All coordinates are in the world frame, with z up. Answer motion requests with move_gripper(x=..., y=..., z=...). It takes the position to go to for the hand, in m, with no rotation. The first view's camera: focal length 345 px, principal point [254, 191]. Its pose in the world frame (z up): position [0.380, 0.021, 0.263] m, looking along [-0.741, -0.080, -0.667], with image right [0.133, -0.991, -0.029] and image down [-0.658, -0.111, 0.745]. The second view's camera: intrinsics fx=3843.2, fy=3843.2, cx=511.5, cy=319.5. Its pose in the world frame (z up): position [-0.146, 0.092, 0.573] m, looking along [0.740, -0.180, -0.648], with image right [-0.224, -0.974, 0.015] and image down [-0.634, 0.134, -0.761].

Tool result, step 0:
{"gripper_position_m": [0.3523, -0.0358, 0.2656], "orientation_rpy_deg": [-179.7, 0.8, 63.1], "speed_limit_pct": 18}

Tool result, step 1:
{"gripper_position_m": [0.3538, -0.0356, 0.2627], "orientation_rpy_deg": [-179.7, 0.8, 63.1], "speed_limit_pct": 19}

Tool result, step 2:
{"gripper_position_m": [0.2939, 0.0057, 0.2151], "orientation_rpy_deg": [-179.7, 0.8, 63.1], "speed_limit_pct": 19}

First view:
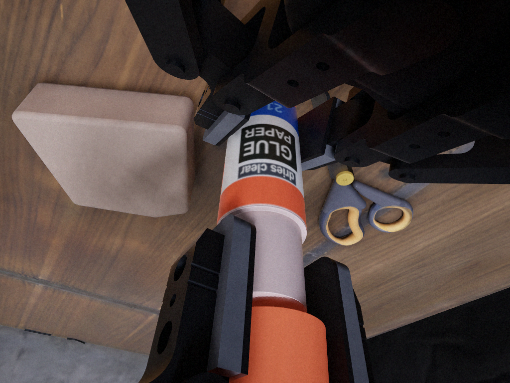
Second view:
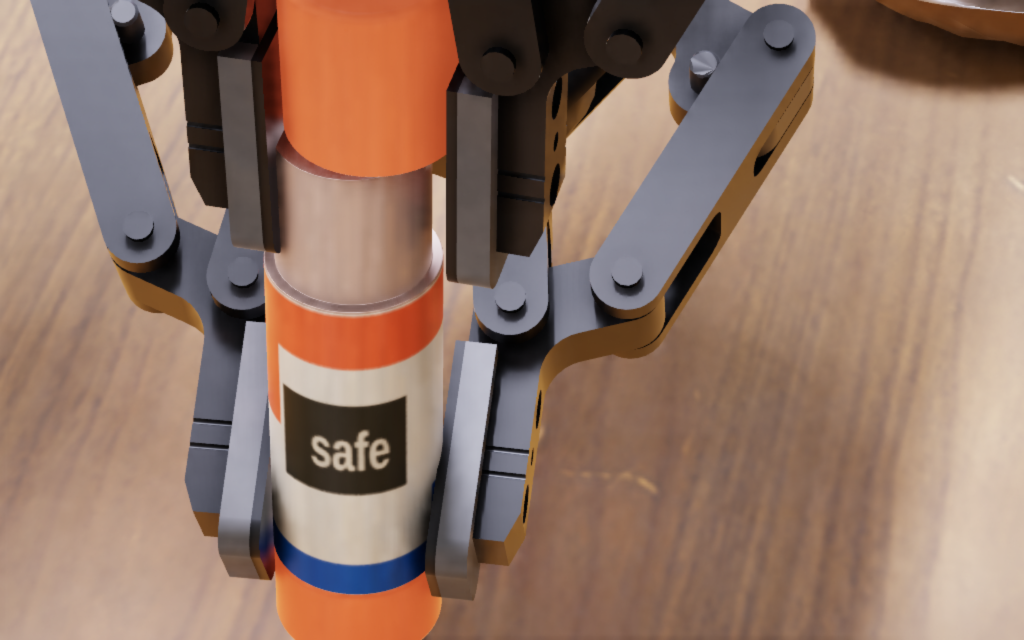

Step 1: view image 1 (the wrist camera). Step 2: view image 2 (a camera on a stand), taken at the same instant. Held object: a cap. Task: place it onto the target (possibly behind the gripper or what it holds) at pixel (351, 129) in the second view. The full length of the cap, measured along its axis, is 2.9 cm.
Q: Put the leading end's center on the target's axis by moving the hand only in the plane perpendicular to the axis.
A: move_gripper(x=0.2957, y=0.0090, z=0.2151)
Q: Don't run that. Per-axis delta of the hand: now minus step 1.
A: [-0.0599, 0.0413, -0.0476]
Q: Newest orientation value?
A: [-179.7, 0.8, 63.1]
